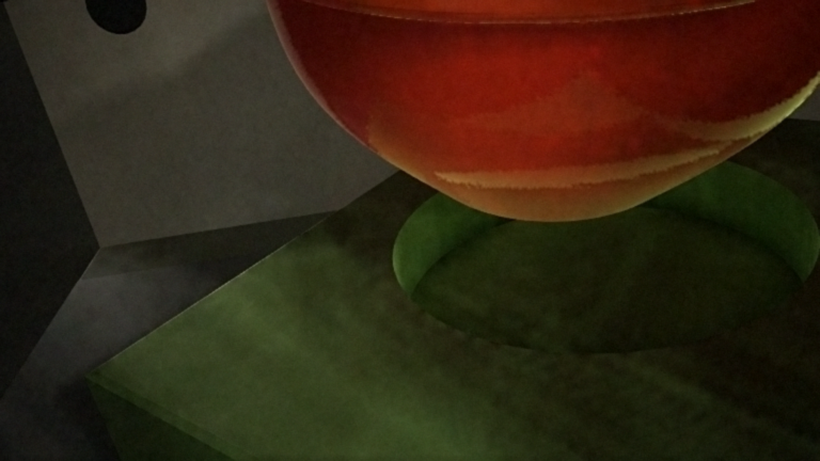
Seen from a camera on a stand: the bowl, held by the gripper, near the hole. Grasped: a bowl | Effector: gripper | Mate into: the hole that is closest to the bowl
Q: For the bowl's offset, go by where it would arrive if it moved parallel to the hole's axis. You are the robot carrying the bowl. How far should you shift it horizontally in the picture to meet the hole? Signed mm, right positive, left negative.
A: +7.3 mm

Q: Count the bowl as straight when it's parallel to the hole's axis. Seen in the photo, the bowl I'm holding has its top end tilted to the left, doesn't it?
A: No

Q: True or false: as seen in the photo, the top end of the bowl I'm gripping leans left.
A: False

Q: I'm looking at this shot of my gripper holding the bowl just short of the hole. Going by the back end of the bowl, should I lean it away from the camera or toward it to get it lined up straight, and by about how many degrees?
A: Away from the camera, 7°

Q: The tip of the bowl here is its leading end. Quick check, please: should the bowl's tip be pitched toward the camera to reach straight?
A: Yes

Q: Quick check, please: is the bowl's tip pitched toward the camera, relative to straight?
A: No

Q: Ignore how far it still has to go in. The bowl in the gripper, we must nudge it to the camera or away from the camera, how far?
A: To the camera, 5.6 mm.

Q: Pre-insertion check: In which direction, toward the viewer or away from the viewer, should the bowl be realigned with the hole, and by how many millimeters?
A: Toward the viewer, 5.6 mm

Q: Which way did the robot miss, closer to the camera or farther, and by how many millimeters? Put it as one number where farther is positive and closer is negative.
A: +5.6 mm
